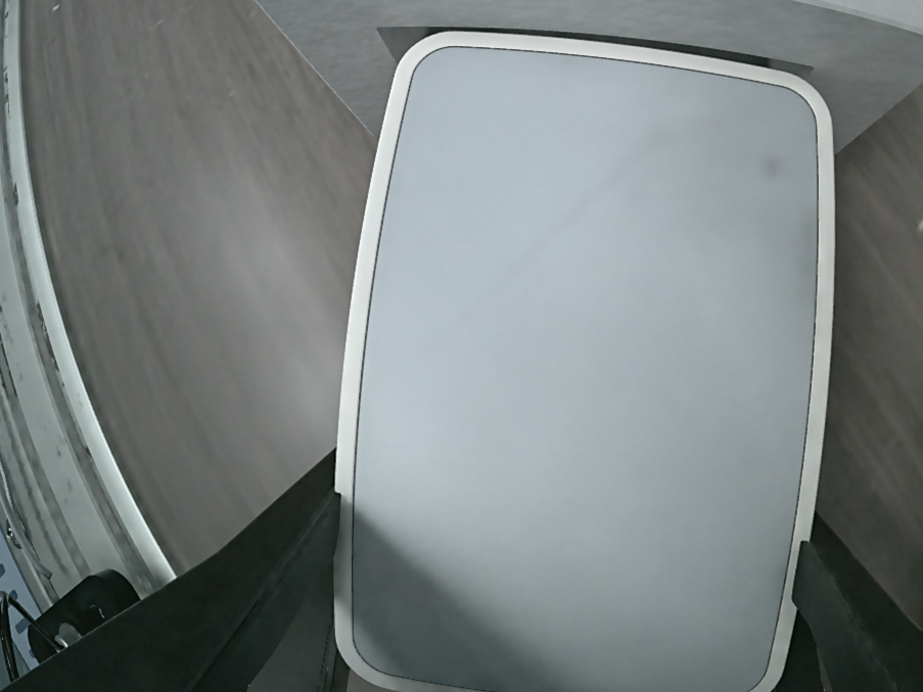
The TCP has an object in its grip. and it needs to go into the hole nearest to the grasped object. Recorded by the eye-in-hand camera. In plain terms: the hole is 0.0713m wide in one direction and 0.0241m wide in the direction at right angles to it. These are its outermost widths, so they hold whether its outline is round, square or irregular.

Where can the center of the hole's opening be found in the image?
(592, 71)
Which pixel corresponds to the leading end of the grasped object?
(616, 75)
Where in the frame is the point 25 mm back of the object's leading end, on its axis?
(603, 214)
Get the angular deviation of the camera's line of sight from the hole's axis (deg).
61
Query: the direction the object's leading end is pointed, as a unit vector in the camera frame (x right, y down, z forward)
[0.10, -0.99, 0.13]
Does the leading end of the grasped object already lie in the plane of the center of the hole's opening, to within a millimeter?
yes
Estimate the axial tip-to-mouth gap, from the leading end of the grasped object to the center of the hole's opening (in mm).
0.8
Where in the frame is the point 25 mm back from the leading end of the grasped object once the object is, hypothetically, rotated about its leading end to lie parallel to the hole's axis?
(604, 214)
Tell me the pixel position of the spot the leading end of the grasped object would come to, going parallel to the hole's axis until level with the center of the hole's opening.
(617, 71)
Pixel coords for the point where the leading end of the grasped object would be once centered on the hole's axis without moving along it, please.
(592, 75)
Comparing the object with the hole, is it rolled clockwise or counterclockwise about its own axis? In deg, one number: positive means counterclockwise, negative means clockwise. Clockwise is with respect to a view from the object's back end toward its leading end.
-2
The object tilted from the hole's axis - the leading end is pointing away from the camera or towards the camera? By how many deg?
1° away
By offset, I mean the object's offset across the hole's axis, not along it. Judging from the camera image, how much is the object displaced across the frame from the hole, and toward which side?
4.2 mm toward the right
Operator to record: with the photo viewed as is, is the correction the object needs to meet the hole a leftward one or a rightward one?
Leftward
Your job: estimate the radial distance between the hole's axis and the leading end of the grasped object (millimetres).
4.3
